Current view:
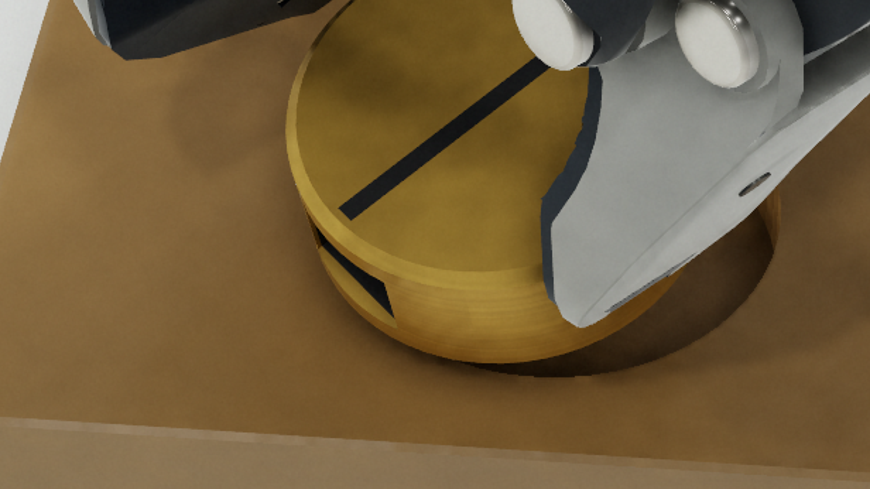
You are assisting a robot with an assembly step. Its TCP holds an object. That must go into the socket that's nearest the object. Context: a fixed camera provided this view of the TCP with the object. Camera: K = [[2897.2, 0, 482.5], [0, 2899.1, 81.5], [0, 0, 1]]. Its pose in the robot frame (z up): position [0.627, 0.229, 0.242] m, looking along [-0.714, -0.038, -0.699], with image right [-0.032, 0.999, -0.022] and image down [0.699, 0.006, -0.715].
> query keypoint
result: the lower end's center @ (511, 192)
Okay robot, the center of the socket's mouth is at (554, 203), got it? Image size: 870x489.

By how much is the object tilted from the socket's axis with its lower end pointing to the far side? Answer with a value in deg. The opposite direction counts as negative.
11
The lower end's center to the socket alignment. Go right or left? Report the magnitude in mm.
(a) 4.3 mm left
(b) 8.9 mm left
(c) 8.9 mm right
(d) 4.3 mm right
d
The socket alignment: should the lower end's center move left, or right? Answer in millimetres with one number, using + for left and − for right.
-4.3
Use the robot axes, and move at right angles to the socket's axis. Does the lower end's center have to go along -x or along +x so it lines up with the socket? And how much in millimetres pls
-x, 4.6 mm
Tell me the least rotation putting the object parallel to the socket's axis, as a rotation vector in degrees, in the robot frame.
[-6, -11, 0]
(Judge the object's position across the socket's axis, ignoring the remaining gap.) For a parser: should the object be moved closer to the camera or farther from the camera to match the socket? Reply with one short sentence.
It should be moved farther from the camera.
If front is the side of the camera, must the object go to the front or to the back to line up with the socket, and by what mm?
To the back, 4.5 mm.
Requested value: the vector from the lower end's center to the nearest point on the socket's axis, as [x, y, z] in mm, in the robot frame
[-4.6, 4.1, 0.0]
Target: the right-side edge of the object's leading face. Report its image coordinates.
(713, 178)
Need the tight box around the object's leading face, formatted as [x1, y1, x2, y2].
[313, 29, 711, 368]
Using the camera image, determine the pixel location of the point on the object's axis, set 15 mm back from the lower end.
(492, 107)
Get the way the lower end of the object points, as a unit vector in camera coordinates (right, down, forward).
[0.13, 0.57, 0.81]
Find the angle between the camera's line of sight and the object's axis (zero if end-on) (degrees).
33°
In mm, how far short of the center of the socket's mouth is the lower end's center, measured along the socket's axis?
6.4 mm
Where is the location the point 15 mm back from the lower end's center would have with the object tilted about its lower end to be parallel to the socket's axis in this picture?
(509, 84)
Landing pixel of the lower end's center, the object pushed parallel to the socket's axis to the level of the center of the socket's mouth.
(512, 236)
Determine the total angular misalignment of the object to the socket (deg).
12°
